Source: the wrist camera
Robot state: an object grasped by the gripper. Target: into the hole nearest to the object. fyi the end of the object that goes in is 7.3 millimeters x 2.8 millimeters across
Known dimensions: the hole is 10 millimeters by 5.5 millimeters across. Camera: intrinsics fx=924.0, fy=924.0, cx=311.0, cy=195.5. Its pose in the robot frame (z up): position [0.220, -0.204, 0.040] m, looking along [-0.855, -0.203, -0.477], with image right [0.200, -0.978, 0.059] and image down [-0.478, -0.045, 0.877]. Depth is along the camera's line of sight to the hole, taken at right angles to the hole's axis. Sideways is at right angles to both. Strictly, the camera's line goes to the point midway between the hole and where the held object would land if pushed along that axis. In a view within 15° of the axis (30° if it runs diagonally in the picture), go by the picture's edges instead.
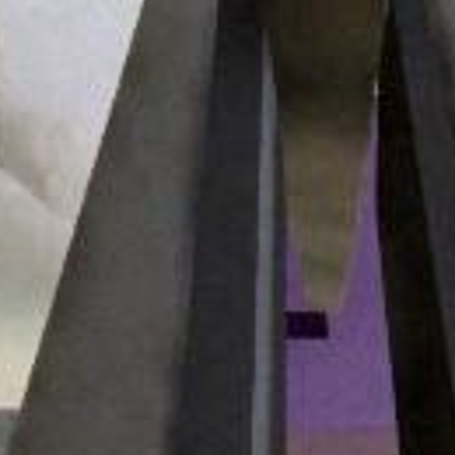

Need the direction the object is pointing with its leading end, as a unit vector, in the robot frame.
[-0.95, -0.22, -0.21]
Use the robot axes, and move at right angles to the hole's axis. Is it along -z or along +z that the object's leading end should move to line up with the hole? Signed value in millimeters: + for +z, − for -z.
0
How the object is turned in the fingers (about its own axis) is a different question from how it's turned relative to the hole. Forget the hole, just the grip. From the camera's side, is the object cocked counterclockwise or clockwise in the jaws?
clockwise
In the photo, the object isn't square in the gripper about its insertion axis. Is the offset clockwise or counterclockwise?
Clockwise
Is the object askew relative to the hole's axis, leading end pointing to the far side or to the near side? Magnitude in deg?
Far side, 17°
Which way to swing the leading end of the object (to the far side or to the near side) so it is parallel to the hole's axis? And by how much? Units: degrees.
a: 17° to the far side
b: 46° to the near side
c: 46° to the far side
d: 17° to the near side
d
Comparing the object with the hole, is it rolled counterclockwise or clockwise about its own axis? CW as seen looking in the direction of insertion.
Clockwise
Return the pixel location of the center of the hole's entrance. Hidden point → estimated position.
(302, 325)
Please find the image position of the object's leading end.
(324, 305)
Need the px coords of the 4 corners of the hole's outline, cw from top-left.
(275, 310), (326, 311), (328, 339), (276, 338)
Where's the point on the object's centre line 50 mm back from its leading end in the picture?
(325, 240)
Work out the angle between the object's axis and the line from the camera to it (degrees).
9°
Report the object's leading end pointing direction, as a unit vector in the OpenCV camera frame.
[0.01, 0.28, 0.96]
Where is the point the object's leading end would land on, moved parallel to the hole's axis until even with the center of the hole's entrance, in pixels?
(312, 326)
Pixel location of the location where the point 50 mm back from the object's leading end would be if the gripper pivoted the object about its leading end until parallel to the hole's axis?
(404, 164)
